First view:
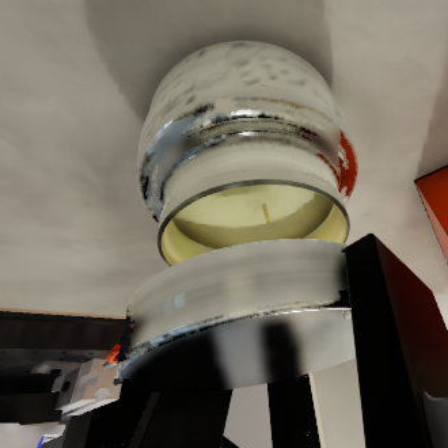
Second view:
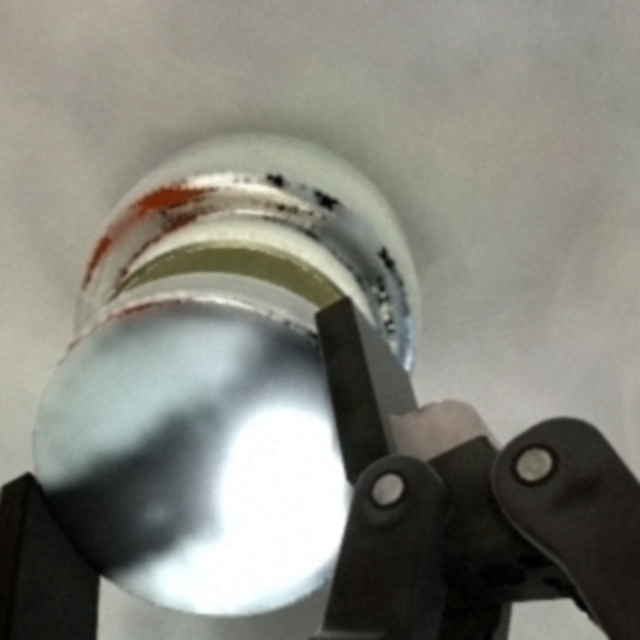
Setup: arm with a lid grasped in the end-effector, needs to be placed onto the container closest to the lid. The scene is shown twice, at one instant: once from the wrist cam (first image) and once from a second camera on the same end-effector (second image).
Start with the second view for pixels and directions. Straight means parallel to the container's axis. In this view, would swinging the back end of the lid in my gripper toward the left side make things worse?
Yes

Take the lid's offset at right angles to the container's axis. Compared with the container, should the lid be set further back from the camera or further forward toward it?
Further forward
